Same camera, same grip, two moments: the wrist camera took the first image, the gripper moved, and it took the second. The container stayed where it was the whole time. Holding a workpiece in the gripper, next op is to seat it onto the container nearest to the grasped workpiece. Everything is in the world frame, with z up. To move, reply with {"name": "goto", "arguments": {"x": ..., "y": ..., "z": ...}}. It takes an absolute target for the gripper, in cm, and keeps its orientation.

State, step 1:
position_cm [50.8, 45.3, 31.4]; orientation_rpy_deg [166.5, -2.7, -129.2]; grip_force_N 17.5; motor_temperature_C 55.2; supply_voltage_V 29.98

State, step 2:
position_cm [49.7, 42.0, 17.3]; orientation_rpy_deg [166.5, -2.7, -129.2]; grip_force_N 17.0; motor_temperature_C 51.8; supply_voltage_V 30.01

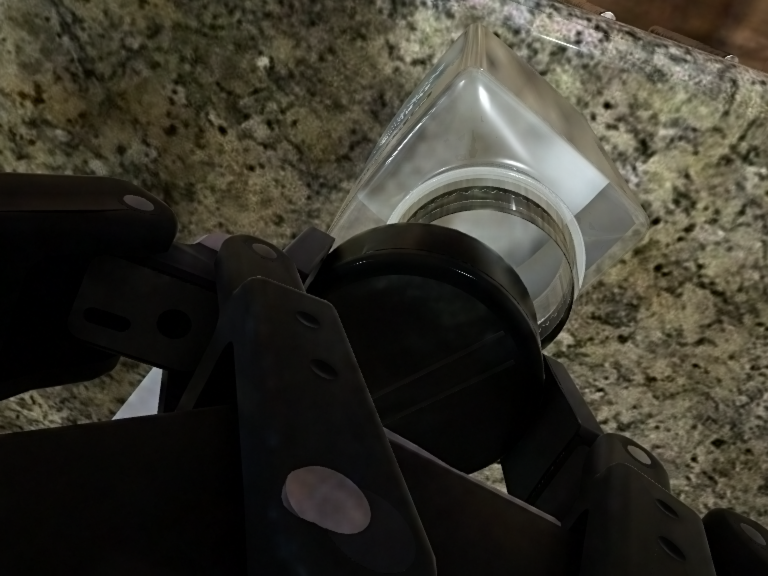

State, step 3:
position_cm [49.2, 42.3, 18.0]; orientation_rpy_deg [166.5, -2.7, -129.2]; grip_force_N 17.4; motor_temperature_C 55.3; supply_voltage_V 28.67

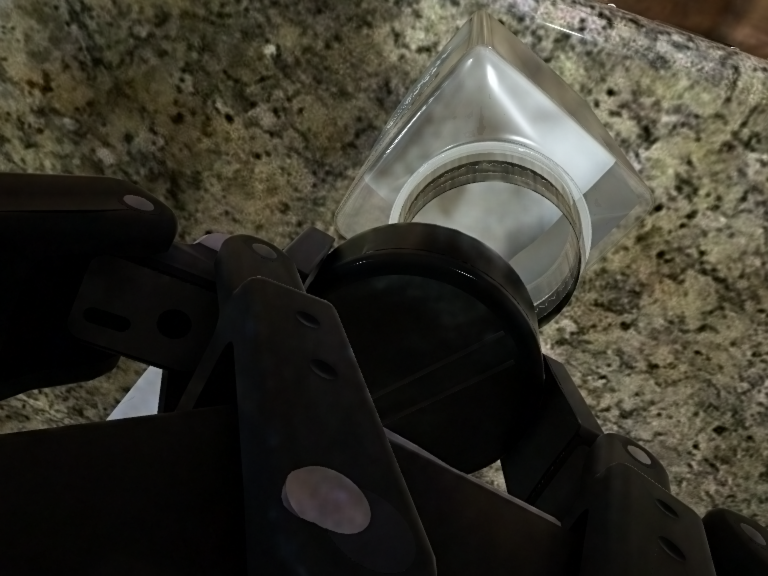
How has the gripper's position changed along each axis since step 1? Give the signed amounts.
[-1.6, -3.0, -13.4]
